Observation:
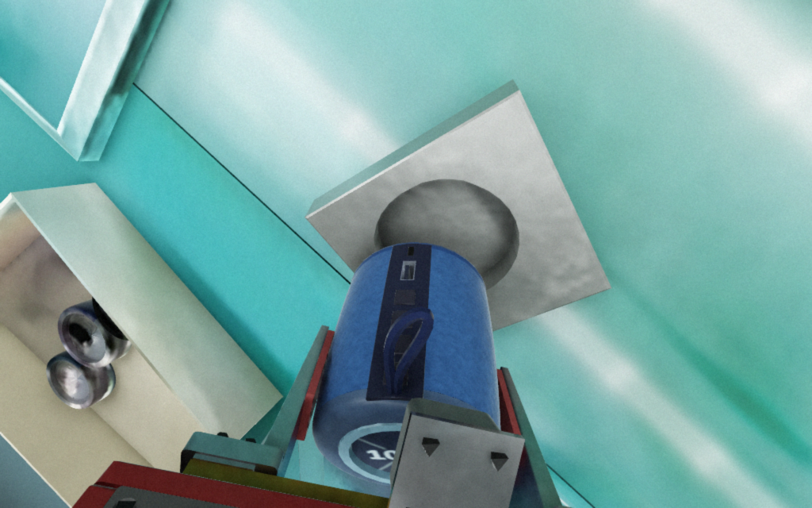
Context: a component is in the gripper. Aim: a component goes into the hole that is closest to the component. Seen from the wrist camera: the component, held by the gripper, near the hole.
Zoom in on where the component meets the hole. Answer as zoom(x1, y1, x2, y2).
zoom(280, 80, 620, 420)
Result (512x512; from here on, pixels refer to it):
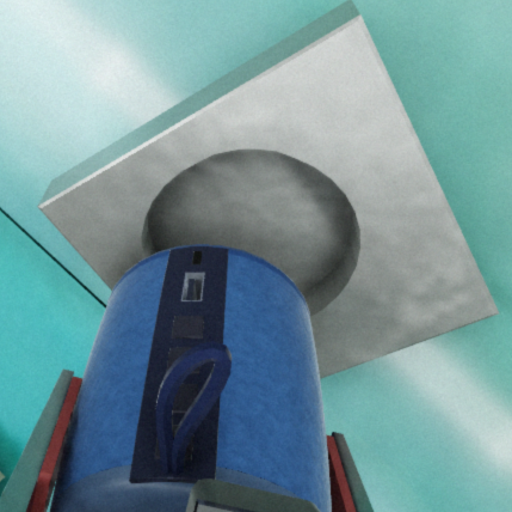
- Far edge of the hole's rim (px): (243, 331)
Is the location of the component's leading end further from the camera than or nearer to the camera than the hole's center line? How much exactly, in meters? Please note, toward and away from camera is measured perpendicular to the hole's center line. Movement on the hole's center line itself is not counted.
Further, 0.0275 m
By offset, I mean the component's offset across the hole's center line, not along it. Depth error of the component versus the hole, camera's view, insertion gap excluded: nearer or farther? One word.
farther
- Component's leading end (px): (207, 322)
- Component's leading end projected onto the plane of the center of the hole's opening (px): (208, 308)
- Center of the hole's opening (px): (249, 250)
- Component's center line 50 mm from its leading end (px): (197, 438)
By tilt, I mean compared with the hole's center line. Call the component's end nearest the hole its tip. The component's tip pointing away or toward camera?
toward
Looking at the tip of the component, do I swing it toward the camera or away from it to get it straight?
Away
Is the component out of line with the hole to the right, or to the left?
left
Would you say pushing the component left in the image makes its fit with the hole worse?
Yes
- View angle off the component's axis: 45°
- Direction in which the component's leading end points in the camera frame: [0.08, -0.63, 0.77]
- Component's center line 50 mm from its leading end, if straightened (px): (199, 432)
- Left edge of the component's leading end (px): (108, 317)
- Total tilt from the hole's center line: 3°
